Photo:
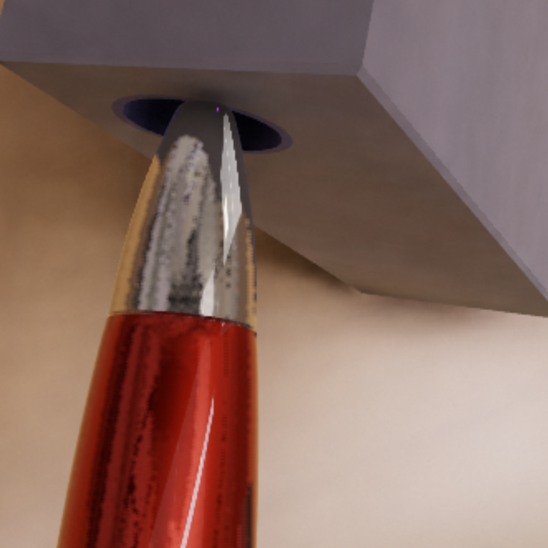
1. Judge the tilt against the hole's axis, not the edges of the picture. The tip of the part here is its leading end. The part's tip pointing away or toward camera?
away

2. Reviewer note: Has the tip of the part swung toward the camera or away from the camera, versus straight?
The tip has swung 2.1° away from the camera.

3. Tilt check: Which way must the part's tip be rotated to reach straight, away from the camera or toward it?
The tip must be rotated 2.1° toward the camera.

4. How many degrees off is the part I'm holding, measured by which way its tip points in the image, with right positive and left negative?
-5.4°

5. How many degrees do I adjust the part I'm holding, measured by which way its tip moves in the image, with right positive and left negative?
5.4°

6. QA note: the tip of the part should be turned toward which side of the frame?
Right

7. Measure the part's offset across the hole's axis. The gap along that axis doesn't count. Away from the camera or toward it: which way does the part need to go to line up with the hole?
away

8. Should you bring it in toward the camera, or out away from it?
Out away from it
